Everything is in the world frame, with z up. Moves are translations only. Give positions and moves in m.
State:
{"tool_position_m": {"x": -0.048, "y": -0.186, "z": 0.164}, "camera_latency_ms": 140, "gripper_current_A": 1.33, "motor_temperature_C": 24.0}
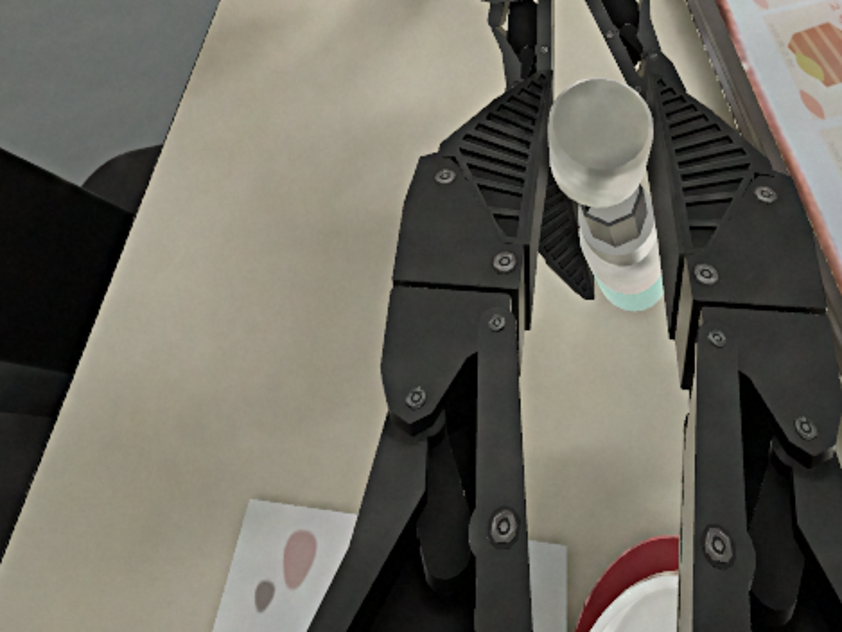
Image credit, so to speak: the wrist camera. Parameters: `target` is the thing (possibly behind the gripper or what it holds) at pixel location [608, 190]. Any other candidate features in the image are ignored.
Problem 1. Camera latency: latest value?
140 ms
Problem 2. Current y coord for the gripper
-0.186
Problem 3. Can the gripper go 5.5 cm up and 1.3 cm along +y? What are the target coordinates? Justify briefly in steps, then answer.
Now at {"x": -0.048, "y": -0.186, "z": 0.164}
Move by {"x": 0.000, "y": 0.013, "z": 0.055}
x: -0.048 + 0.000 = -0.048
y: -0.186 + 0.013 = -0.173
z: 0.164 + 0.055 = 0.219
So: {"x": -0.048, "y": -0.173, "z": 0.219}
